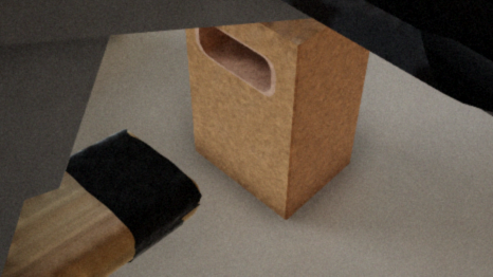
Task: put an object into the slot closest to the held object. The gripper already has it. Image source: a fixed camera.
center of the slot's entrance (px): [233, 56]
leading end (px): [161, 169]
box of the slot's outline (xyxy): [198, 21, 271, 92]
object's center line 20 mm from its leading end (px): [85, 214]
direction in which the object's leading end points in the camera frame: [0.57, -0.35, 0.75]
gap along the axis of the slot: 35.5 mm
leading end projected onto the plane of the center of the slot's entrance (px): [269, 94]
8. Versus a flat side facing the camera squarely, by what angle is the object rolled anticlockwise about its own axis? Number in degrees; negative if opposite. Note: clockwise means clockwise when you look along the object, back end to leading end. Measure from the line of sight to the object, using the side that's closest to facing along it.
35
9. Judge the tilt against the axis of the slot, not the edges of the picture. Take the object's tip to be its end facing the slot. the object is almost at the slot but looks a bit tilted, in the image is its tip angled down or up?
its tip is angled down.
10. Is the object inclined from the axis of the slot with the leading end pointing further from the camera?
yes
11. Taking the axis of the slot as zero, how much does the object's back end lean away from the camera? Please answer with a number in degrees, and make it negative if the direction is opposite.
-11
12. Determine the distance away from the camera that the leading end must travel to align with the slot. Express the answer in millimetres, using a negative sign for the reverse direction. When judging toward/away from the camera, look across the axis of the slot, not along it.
4.3
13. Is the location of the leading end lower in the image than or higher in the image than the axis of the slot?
lower
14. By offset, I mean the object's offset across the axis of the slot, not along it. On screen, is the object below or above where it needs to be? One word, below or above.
below
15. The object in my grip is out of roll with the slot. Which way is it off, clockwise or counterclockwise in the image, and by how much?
Clockwise, by 3°.
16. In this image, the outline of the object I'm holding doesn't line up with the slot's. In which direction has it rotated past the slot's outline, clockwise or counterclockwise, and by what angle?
Clockwise, 3°.
